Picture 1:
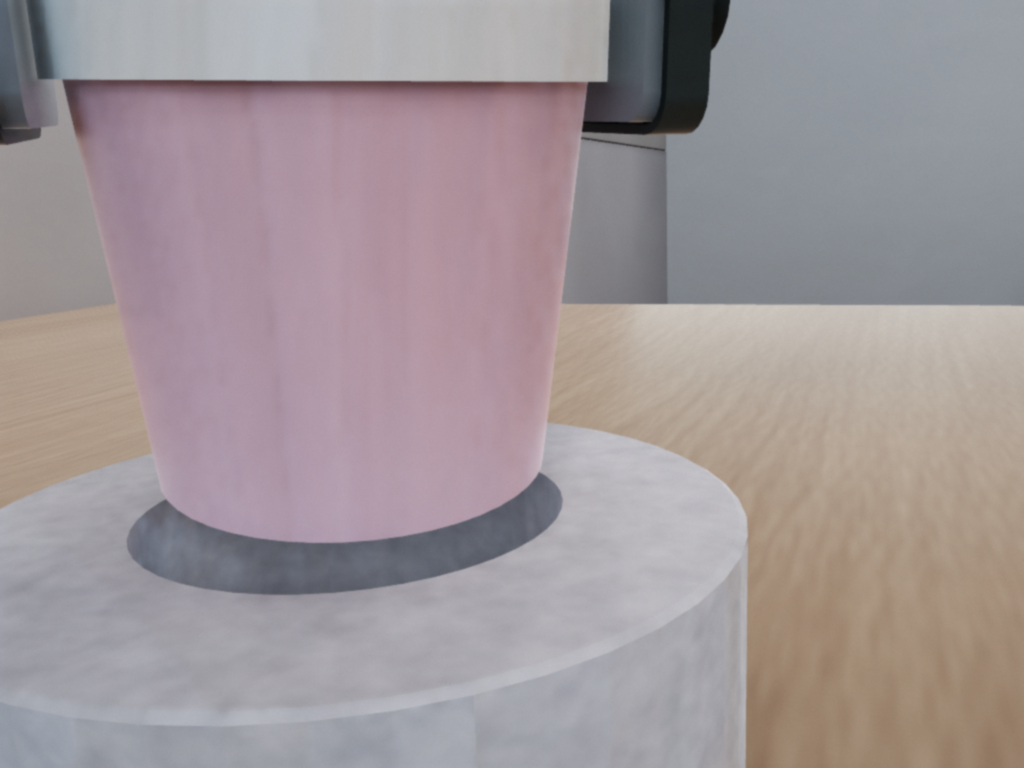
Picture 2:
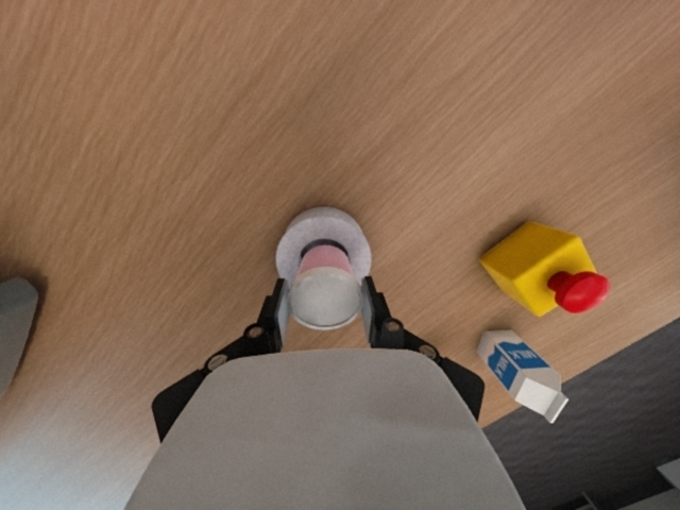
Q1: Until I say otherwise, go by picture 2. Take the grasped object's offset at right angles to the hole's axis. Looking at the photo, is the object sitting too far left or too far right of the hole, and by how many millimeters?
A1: Too far right, 1.0 mm

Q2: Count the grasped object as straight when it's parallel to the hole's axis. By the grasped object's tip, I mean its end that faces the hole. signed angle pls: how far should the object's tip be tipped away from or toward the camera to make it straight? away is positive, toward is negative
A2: +7°
